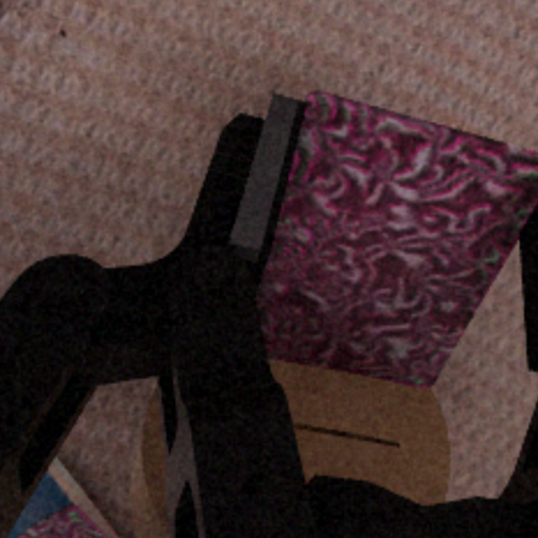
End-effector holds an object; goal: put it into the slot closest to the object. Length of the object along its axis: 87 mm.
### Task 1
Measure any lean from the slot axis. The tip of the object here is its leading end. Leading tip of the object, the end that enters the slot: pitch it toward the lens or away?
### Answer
Toward the lens
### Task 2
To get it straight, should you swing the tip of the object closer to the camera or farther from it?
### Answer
closer
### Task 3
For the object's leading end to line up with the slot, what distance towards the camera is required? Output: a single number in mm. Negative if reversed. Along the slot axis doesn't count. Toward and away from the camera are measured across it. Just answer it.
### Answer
-4.5
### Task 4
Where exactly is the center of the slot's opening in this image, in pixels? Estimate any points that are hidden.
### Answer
(308, 427)
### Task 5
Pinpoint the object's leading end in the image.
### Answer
(331, 369)
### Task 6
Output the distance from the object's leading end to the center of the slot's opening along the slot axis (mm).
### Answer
33.1
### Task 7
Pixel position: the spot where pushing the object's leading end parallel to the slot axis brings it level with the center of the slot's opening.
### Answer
(300, 439)
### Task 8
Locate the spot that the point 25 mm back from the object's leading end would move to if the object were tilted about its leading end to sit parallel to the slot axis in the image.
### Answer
(358, 308)
